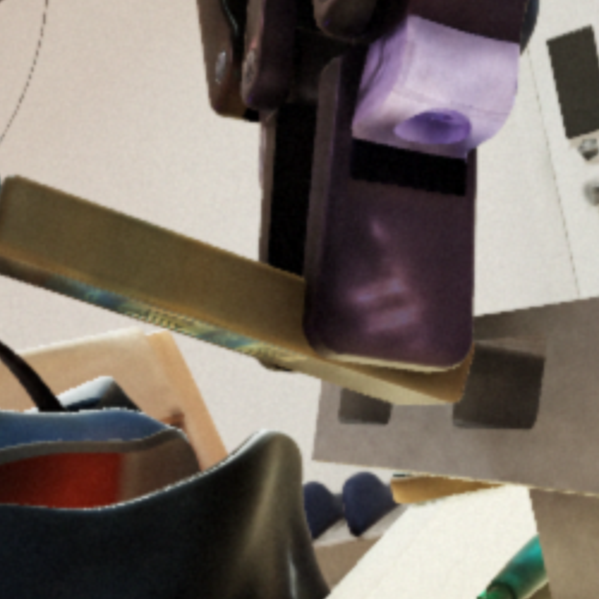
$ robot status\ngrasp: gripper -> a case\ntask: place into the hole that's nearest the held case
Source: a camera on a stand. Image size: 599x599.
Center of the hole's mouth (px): [496, 383]
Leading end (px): [439, 375]
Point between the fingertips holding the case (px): [345, 364]
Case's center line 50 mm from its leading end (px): [108, 262]
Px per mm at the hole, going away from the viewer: 3.6
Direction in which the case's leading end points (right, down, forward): [0.91, 0.25, 0.35]
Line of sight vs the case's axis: 64 degrees
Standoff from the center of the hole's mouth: 7.6 mm
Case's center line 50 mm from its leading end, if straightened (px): [98, 319]
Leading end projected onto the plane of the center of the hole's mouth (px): [484, 382]
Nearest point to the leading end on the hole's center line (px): [450, 375]
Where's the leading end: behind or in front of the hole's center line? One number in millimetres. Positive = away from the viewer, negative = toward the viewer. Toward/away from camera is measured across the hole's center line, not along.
3.3
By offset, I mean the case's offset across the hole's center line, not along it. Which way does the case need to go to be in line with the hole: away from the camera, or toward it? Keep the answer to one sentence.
It needs to go toward the camera.
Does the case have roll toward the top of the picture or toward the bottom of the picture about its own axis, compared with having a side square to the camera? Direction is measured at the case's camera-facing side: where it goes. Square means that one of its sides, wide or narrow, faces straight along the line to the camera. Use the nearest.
Up
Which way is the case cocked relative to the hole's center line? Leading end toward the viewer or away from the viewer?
Toward
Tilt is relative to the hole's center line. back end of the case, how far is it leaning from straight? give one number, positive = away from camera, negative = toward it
+2°
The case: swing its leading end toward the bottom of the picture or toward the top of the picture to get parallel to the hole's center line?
Up
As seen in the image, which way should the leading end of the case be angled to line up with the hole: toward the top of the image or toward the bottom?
top
